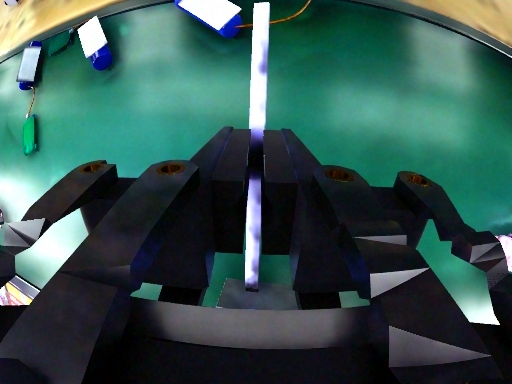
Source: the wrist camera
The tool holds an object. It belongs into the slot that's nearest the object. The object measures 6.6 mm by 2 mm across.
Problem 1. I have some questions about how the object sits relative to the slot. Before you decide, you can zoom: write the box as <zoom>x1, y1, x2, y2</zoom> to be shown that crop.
<zoom>210, 210, 310, 310</zoom>
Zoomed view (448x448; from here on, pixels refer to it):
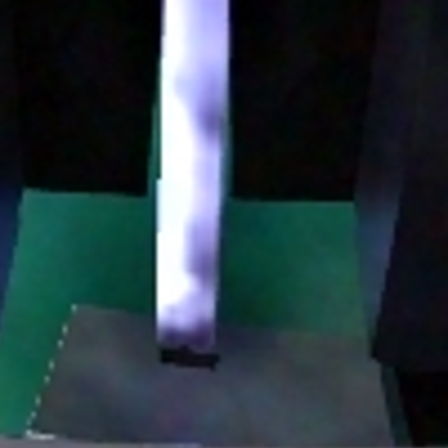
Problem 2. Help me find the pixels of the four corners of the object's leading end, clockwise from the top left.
[162, 331], [214, 341], [210, 351], [157, 341]
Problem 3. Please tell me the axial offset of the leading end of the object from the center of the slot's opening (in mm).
3
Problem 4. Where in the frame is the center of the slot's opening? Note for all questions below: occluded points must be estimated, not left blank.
[187, 358]
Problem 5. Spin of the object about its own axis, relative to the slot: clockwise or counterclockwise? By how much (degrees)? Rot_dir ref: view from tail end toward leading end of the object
Can't tell exactly from this view: probably between 12 deg clockwise and 17 deg counterclockwise. A closer look or another angle would help.
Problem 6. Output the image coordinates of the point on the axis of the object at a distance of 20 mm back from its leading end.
[191, 203]
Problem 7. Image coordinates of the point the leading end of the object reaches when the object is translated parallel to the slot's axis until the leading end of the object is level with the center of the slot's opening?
[185, 357]
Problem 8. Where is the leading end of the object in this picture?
[186, 341]
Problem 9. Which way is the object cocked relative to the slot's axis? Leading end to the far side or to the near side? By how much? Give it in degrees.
4 deg to the near side
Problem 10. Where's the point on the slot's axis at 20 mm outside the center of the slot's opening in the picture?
[190, 231]
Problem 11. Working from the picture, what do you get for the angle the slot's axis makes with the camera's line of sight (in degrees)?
46
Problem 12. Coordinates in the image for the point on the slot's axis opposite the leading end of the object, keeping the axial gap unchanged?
[187, 343]
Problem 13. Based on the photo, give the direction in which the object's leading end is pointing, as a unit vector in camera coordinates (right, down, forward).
[-0.04, 0.95, 0.30]
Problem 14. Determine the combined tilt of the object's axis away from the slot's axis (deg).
4
